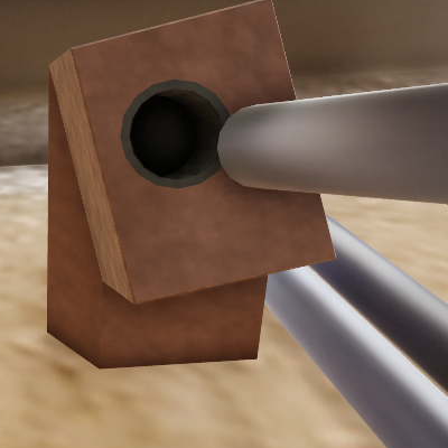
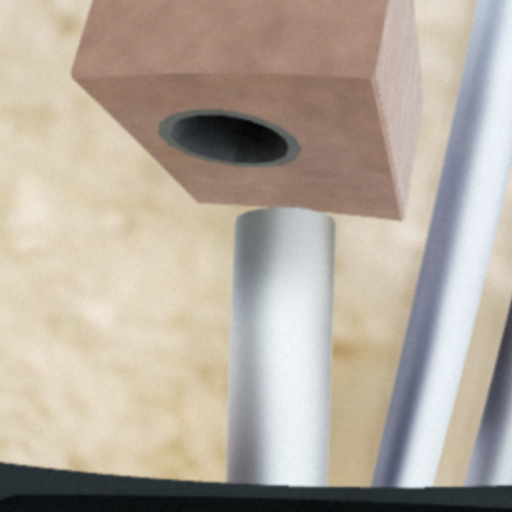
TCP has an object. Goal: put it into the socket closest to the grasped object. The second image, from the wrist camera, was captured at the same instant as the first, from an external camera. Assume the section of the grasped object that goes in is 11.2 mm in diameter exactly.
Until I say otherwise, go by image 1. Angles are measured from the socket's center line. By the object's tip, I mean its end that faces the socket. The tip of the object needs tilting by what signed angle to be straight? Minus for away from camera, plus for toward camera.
-8°
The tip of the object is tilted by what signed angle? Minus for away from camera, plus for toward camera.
+8°
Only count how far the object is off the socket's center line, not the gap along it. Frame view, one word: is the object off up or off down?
down
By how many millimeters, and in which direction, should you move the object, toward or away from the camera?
7.8 mm toward the camera
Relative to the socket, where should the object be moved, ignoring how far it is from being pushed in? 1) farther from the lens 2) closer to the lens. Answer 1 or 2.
2
